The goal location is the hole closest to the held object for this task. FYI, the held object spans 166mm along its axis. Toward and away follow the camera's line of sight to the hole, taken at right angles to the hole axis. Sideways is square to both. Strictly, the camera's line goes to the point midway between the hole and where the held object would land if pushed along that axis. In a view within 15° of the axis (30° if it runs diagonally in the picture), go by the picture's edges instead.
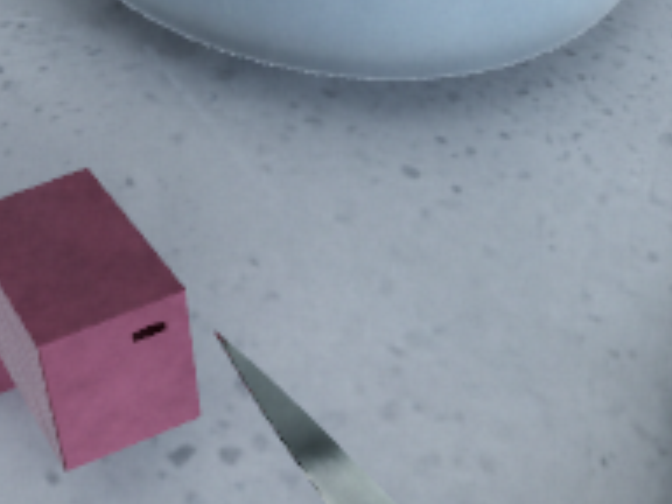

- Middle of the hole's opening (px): [149, 331]
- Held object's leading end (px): [215, 332]
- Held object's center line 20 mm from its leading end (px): [284, 414]
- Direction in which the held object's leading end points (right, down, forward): [-0.32, -0.41, 0.85]
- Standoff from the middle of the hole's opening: 0.0071 m
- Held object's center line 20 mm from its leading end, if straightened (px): [287, 422]
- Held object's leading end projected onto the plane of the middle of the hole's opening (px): [192, 303]
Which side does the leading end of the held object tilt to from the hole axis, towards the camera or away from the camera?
Away
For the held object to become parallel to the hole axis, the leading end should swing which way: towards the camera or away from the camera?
Towards
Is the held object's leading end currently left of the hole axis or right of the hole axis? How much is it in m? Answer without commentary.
0.0071 m right
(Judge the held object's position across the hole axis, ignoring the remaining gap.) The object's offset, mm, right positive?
7.1 mm
